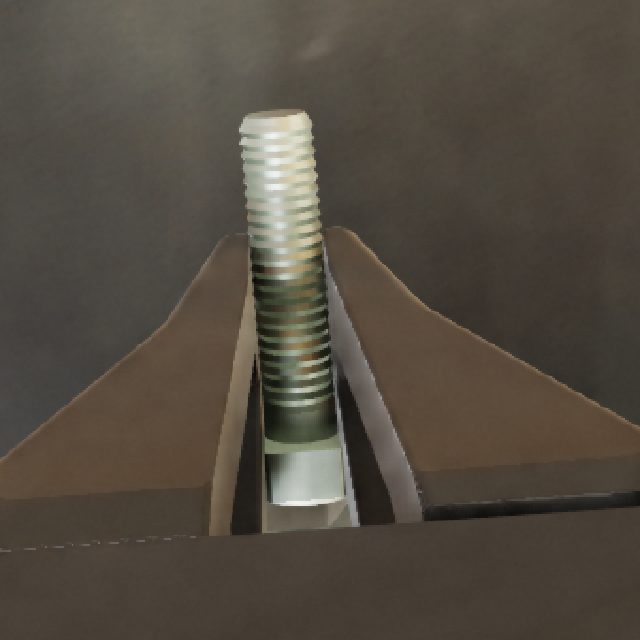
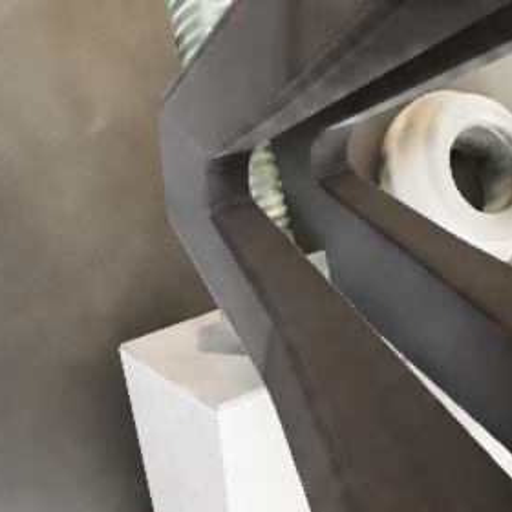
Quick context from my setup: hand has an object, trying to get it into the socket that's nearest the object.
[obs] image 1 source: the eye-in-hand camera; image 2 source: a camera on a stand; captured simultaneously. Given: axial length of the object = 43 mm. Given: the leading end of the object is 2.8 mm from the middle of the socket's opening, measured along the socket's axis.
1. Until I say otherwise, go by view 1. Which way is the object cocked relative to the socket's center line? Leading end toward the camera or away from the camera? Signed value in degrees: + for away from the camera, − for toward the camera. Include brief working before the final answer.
If it were straight, the object would be seen about 54° from end-on
It's seen about 71° from end-on
Its rear end leans 71 - 54 = 17° away from the camera, so its leading end points toward the camera
Answer: -17

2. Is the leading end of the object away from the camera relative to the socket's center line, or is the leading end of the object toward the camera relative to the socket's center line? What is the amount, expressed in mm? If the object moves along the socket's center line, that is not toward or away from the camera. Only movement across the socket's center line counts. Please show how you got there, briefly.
View 1: leading end at x=306, y=486, socket at x=289, y=489
View 2: leading end at x=275, y=314, socket at x=248, y=332
Let g be the gap along the axis, d the offset away from view 1's camera, and s the offset to the right in view 1
s ≈ 2.0 mm
In view 1 it looks 0.2 mm out along the axis: 0.81 g + 0.58 d = 0.2
In view 2 it looks 3.7 mm across the axis (right is positive): -0.57 d + 0.82 s = 3.7
Solving: g = 2.8 mm, d = -3.6 mm
Answer: 3.6 mm toward

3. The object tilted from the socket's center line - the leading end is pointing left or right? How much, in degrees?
0°
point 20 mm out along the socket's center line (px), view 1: x=277, y=340
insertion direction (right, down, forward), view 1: [0.09, 0.93, 0.36]
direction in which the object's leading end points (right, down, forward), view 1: [0.09, 0.99, 0.07]
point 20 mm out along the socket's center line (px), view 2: x=237, y=178
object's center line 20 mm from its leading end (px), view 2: x=239, y=158
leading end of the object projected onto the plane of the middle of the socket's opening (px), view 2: x=276, y=334
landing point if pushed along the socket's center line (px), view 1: x=308, y=506

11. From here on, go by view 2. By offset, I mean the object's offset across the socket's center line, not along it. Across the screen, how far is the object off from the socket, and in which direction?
3.8 mm to the right
